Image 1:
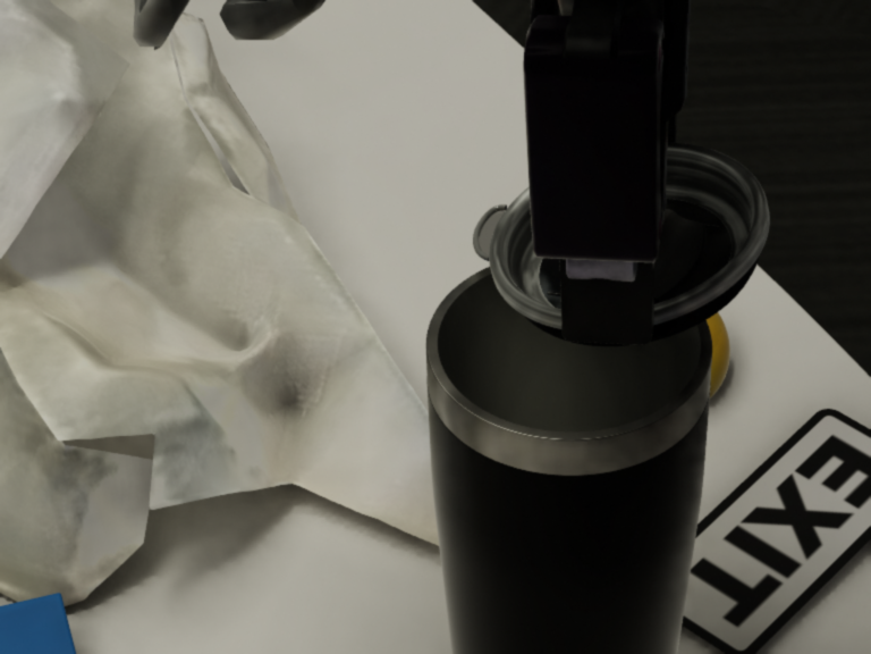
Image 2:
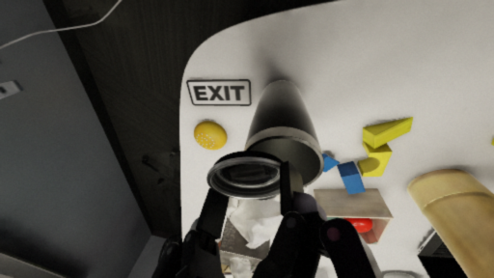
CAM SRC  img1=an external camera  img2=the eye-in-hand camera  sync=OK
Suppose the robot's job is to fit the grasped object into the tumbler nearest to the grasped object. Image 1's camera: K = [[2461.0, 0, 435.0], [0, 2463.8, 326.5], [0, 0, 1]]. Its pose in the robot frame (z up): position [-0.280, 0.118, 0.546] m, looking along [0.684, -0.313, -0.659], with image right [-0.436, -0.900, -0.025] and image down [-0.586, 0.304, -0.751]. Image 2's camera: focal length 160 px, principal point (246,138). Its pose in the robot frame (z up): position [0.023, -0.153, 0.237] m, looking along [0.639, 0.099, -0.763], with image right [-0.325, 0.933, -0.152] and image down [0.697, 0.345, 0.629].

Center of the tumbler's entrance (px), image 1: (568,341)
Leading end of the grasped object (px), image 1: (635,264)
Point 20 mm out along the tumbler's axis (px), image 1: (569,279)
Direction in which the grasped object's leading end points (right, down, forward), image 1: [0.25, 0.75, 0.62]
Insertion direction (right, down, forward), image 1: [0.02, 0.75, 0.66]
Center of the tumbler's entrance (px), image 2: (281,167)
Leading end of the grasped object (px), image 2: (249,171)
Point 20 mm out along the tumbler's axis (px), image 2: (281,186)
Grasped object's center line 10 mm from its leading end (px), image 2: (249,182)
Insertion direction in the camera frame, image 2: [0.15, -0.63, 0.76]
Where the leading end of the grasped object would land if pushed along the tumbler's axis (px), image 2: (250,165)
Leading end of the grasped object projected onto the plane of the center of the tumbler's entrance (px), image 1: (634,286)
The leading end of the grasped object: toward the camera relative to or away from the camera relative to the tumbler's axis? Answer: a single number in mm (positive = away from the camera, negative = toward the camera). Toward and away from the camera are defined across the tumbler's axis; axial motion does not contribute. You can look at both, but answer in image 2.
+2
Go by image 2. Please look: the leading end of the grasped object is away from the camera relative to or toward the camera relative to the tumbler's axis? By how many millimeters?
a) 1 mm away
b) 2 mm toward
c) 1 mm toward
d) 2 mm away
d
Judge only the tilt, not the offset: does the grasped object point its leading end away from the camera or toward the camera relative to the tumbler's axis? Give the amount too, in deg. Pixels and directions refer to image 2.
Toward, 10°
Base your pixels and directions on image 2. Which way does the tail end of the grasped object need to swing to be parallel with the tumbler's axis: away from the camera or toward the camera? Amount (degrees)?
Toward, 10°
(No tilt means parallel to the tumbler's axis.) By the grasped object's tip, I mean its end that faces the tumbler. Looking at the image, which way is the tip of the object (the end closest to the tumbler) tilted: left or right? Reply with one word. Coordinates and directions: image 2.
left
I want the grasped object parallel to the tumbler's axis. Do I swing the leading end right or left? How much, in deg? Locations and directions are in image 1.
Left, 13°
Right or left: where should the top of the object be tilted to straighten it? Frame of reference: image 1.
right
